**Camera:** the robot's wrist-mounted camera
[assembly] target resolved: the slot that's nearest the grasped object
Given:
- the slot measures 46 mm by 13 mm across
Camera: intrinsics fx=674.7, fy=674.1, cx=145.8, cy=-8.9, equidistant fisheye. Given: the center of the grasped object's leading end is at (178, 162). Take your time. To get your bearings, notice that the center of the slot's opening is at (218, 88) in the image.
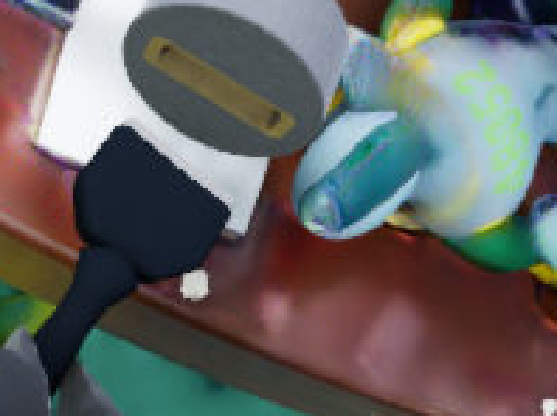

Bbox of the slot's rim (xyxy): [153, 42, 285, 132]
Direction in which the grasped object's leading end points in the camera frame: [0.50, -0.59, 0.64]
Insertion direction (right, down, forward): [0.44, -0.61, 0.66]
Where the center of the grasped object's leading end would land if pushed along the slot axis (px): (218, 88)
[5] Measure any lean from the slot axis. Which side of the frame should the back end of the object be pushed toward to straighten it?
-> Right
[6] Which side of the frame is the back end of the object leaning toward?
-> Left
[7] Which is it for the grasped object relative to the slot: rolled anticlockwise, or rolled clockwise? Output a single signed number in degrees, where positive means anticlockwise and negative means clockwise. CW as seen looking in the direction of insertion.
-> -8
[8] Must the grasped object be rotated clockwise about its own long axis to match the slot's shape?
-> No
